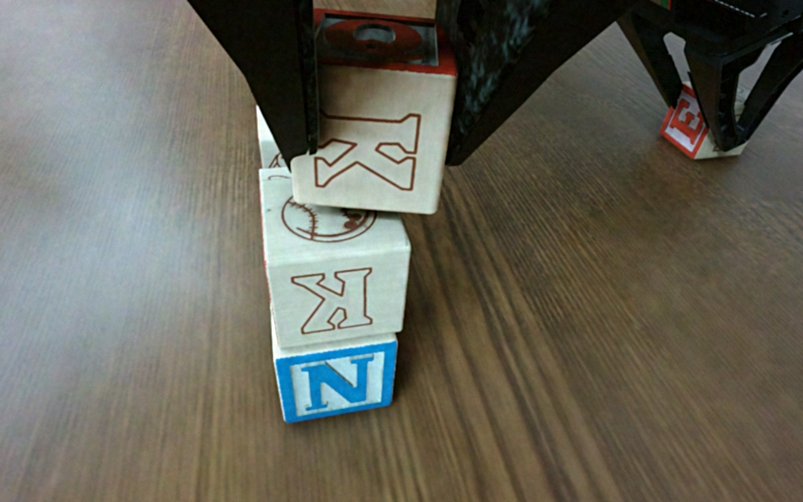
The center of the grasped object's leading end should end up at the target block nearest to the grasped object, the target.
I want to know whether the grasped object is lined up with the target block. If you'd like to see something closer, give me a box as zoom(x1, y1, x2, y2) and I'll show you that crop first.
zoom(110, 0, 520, 410)
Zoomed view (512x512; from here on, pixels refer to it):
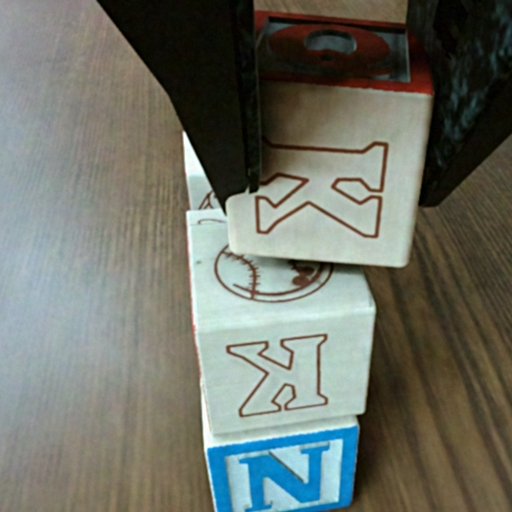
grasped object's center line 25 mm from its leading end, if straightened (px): (329, 77)
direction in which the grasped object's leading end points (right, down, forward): [-0.08, 0.75, 0.66]
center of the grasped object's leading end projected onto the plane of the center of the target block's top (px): (324, 239)
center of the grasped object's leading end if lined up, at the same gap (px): (274, 234)
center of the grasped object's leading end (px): (325, 213)
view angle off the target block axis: 52°
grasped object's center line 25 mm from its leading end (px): (331, 77)

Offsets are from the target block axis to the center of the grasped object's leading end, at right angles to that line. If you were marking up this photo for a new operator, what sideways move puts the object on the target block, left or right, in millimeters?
Left, 9.0 mm

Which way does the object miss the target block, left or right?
right

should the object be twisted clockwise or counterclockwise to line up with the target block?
counterclockwise

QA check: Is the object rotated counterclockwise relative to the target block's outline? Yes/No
No
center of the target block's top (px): (275, 261)

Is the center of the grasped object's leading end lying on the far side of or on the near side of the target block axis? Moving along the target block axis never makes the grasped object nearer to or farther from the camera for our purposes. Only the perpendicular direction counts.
far side
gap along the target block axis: 5.8 mm

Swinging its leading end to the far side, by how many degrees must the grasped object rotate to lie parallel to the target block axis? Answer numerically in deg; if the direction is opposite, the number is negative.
1

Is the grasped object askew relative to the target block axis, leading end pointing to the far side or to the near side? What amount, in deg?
near side, 1°
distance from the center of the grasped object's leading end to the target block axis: 11.2 mm
